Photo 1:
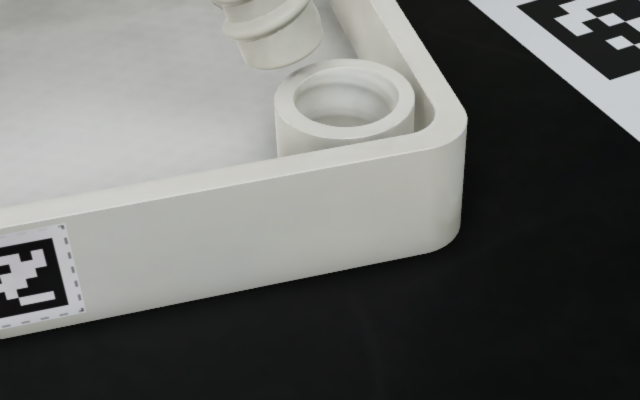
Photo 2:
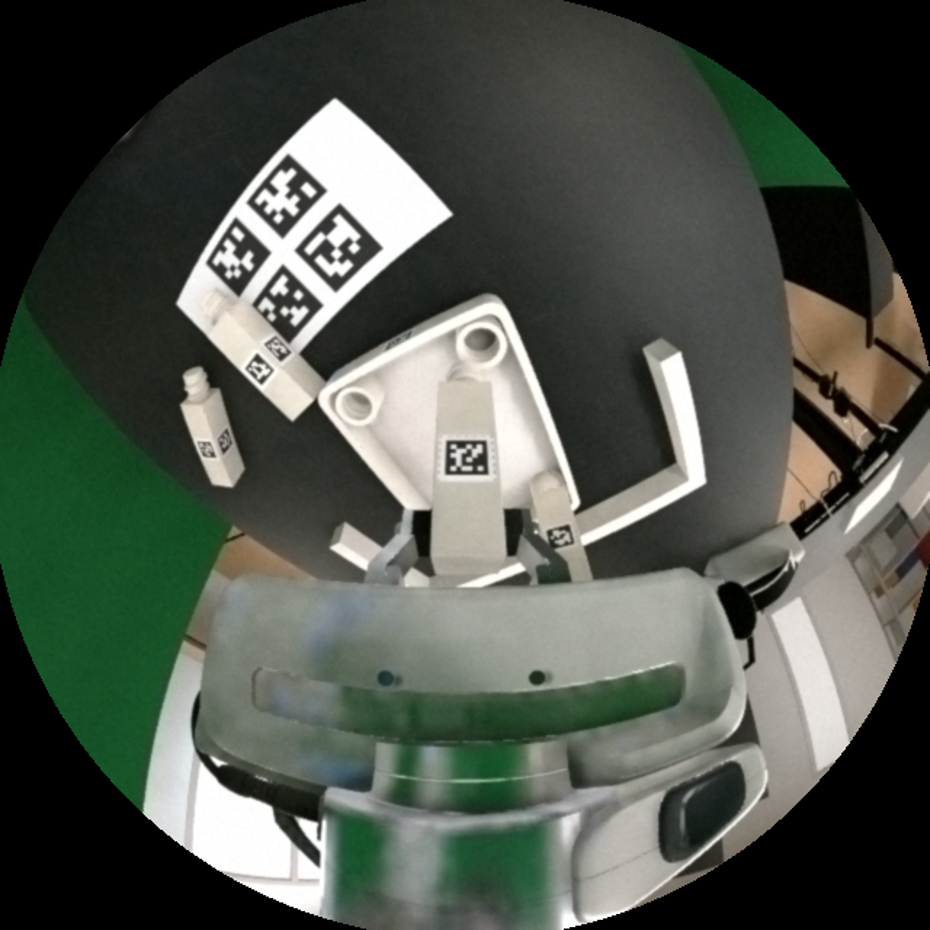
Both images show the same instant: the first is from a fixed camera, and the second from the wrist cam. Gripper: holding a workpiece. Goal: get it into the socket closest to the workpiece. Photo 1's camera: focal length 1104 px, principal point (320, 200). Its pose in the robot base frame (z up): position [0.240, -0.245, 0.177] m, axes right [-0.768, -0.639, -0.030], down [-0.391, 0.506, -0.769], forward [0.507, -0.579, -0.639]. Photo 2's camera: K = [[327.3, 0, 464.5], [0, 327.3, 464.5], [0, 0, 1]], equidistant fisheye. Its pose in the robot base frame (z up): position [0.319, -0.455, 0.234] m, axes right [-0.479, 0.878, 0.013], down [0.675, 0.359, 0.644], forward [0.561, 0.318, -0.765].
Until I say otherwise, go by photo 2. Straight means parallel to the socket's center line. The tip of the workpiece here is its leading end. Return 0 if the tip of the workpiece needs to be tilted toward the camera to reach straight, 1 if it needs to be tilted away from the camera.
1
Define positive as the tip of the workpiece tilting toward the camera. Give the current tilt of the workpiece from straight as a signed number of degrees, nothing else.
16
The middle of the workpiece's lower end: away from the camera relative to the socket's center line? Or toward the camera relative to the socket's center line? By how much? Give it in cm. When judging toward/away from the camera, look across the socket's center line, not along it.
Away, 1.6 cm
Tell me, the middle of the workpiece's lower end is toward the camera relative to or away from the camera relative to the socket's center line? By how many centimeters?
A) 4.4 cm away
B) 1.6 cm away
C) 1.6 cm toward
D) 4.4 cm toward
B
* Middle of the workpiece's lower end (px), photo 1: (284, 48)
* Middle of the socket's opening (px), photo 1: (346, 96)
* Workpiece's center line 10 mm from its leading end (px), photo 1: (271, 12)
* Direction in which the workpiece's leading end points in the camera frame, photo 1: [0.30, 0.77, 0.57]
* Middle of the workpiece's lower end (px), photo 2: (464, 371)
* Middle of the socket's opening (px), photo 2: (481, 345)
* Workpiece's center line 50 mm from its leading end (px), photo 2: (465, 430)
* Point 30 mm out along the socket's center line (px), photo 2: (484, 362)
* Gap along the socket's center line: 0.5 cm
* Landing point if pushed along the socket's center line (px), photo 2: (464, 369)
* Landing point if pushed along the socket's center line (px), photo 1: (285, 65)
